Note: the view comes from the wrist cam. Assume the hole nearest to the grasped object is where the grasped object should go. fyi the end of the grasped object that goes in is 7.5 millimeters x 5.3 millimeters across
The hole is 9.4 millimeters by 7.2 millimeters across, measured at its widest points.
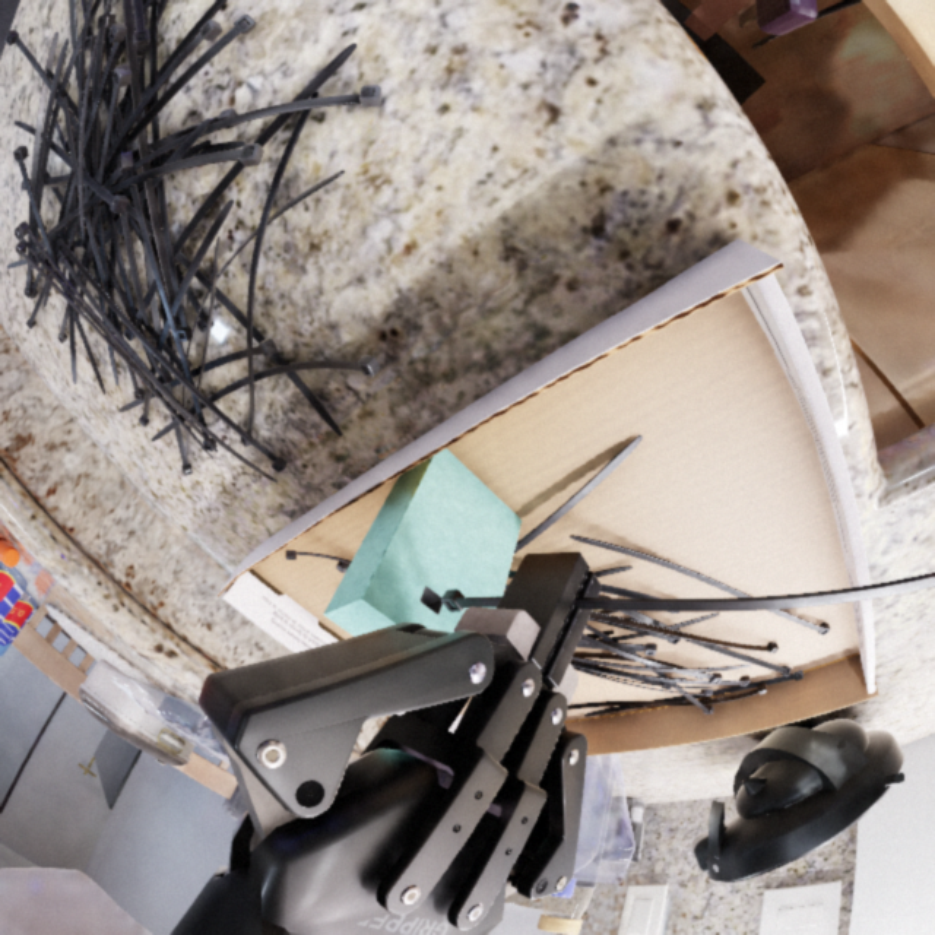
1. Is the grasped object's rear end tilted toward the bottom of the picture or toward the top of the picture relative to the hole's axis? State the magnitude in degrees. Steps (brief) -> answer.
Leading end at (447, 600)
50 mm back along its center line: (560, 600)
If it were straight, that would be at (554, 560)
The difference has a component of 38.9 px toward the bottom of the picture
At about 3.25 px/mm, that's 38.9 / 3.25 = 12.0 mm
Its rear end leans asin(12.0 / 50) = 14° that way, so its leading end points toward the top of the picture
Final answer: Down, 14°
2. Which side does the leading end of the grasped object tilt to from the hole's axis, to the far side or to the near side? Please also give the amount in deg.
Far side, 3°
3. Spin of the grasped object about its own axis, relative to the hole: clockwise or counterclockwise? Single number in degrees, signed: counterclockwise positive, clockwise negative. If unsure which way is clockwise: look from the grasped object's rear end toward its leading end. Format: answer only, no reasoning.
-9
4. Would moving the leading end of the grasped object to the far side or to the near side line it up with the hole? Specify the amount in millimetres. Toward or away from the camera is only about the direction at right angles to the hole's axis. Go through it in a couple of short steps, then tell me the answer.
Leading end at (447, 600), hole at (432, 600)
Gap along the axis ≈ 8.2 mm
Pushed straight in, it lands at (433, 605)
Its miss has a component of 0.7 px to the near side
Scale that way ≈ 1.92 px/mm
Offset = 0.7 / 1.92 = 0.4 mm
Final answer: Far side, 0.4 mm
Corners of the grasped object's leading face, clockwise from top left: (445, 589), (455, 602), (449, 612), (438, 599)
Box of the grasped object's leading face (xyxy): [438, 589, 455, 612]
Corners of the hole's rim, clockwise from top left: (426, 586), (443, 599), (438, 614), (420, 601)
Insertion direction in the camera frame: [-0.68, 0.42, 0.60]
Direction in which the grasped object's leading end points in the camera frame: [-0.71, 0.19, 0.68]
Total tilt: 14°
